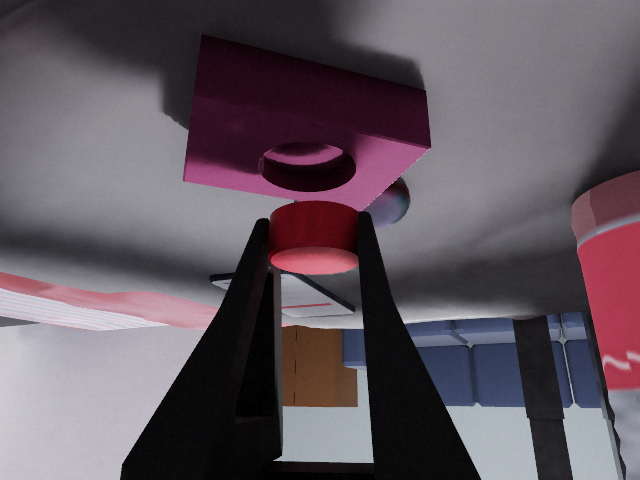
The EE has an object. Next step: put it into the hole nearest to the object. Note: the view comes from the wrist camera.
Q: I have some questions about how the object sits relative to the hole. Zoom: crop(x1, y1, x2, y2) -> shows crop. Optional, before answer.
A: crop(190, 130, 410, 350)
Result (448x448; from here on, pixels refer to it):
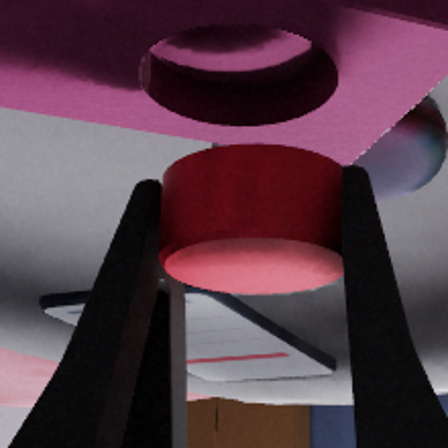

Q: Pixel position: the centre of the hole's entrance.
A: (238, 80)

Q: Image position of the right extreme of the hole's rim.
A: (338, 83)

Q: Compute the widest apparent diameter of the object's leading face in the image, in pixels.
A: 188

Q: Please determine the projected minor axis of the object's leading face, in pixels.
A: 75

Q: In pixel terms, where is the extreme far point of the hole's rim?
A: (238, 126)

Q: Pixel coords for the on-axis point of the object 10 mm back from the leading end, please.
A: (256, 243)

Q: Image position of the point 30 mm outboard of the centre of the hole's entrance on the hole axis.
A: (234, 257)

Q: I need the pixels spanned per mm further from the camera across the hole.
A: 3.2

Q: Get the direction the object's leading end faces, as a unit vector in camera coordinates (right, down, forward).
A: [0.00, -0.93, 0.36]

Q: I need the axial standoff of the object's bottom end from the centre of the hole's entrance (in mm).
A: 15.9

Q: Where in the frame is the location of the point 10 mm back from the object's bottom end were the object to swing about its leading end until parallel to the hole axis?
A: (255, 243)

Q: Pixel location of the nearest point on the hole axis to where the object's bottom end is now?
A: (236, 171)

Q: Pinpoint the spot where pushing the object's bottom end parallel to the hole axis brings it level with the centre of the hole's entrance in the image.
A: (257, 97)

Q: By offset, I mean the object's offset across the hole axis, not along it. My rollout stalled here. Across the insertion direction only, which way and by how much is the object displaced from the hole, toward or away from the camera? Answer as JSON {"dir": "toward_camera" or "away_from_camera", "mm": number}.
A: {"dir": "away_from_camera", "mm": 5.2}

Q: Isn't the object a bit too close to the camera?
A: No

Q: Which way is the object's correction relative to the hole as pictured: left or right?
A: Left

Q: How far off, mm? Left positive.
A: -3.2 mm

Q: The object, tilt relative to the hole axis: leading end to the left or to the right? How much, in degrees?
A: 1° left
